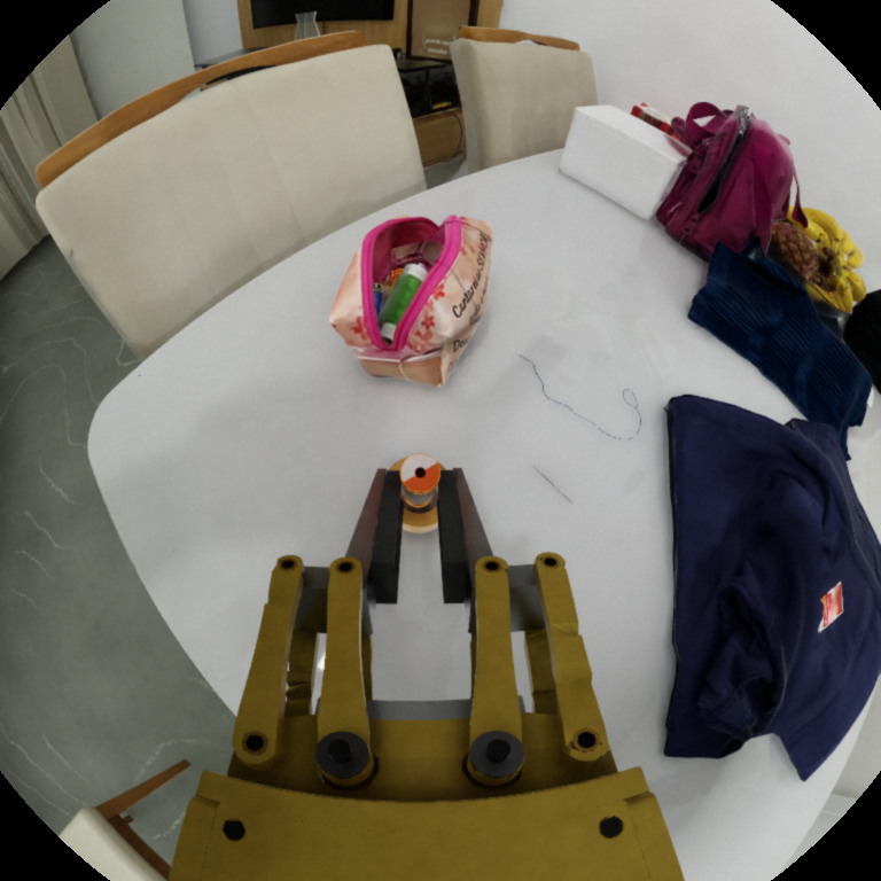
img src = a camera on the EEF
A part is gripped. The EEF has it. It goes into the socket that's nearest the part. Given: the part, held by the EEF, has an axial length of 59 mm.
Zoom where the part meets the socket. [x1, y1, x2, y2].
[350, 430, 470, 550]
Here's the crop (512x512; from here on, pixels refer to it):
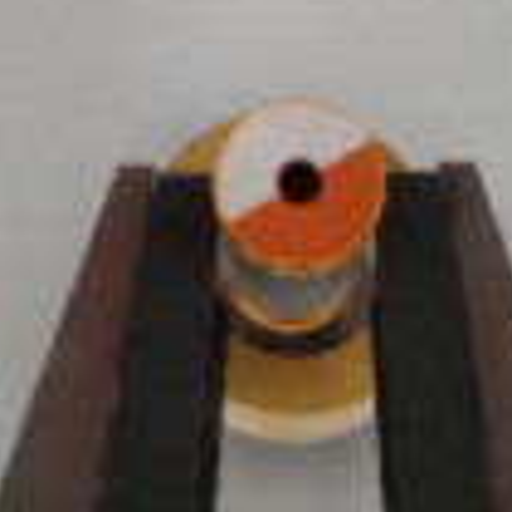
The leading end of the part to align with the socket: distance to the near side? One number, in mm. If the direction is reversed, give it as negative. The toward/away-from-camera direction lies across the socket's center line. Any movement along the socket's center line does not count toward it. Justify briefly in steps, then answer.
Bottom at (290, 267), socket at (291, 257)
Gap along the axis ≈ 4.4 mm
Pushed straight in, it lands at (289, 275)
Its miss has a component of 18.9 px to the near side
Scale that way ≈ 6.94 px/mm
Offset = 18.9 / 6.94 = 2.7 mm
Answer: -2.7
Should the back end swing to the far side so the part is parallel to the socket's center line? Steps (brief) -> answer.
Bottom at (290, 267)
50 mm back along its center line: (297, 197)
If it were straight, that would be at (304, 140)
The difference has a component of 56.8 px to the near side
At about 8.9 px/mm, that's 56.8 / 8.9 = 6.4 mm
Its back end leans asin(6.4 / 50) = 7° that way, so its bottom points to the far side
Answer: yes
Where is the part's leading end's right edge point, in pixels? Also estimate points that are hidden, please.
(354, 274)
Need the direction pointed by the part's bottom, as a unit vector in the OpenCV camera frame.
[-0.07, 0.28, 0.96]
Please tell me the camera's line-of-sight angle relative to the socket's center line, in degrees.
16 degrees
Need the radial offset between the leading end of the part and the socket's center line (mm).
2.7 mm
